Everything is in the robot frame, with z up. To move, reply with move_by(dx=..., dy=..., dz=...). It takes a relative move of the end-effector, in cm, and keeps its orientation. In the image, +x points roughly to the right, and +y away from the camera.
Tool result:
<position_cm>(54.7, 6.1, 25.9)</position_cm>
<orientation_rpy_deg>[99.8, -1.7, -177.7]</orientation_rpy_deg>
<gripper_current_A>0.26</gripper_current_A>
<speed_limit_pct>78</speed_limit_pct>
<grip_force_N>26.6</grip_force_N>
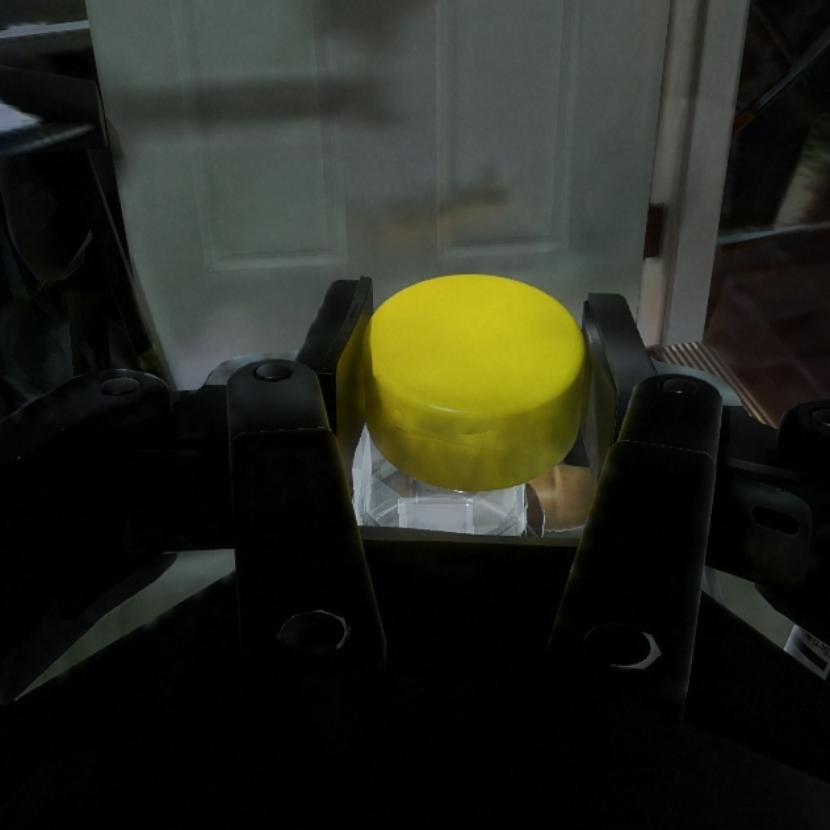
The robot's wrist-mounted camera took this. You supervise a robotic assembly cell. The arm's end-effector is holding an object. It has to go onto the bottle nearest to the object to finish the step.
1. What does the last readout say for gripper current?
0.26 A

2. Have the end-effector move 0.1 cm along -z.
move_by(dx=0.0, dy=0.0, dz=-0.1)
